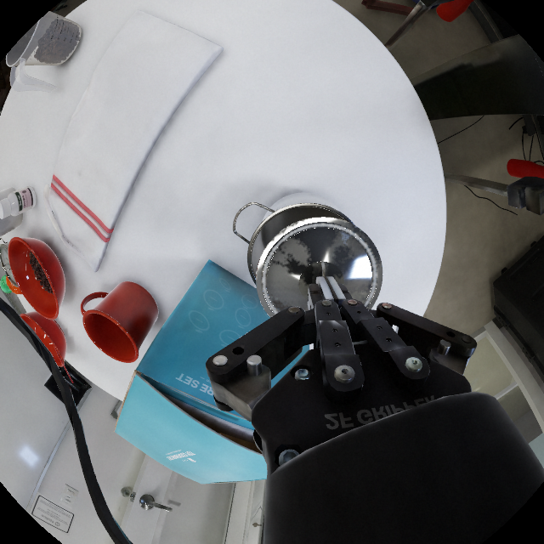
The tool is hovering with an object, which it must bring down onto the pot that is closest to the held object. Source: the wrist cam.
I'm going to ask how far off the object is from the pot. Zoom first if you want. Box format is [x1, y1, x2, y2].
[200, 120, 440, 360]
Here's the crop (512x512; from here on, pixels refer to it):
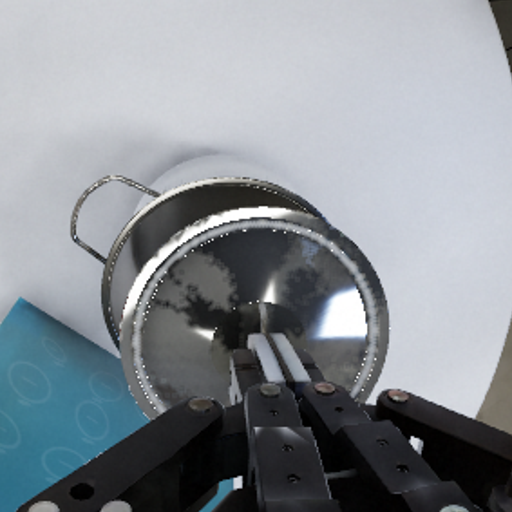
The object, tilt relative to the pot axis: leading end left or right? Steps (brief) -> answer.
Leading end at [257, 343]
10 mm back along its center line: [261, 354]
If it were straight, that would be at [260, 358]
The difference has a component of 1.4 px right
At about 2.88 px/mm, that's 1.4 / 2.88 = 0.5 mm
Its tail end leans asin(0.5 / 10) = 3° that way, so its leading end points left
Answer: Left
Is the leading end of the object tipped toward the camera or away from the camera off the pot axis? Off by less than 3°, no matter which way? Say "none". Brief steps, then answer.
If it were straight, the object would be seen about 32° from end-on
It's seen about 23° from end-on
Its tail end leans 32 - 23 = 9° toward the camera, so its leading end points away from the camera
Answer: Away
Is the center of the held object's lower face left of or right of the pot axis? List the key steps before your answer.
Leading end at [257, 343], pot at [228, 303]
Gap along the axis ≈ 13.1 mm
Pushed straight on, it lands at [254, 326]
Its miss has a component of 21.8 px right
Scale that way ≈ 2.62 px/mm
Offset = 21.8 / 2.62 = 8.3 mm
Answer: Right
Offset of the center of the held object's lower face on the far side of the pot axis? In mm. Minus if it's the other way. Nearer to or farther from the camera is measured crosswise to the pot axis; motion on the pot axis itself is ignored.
+11.2
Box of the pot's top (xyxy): [101, 176, 353, 405]
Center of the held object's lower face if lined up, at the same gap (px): [230, 320]
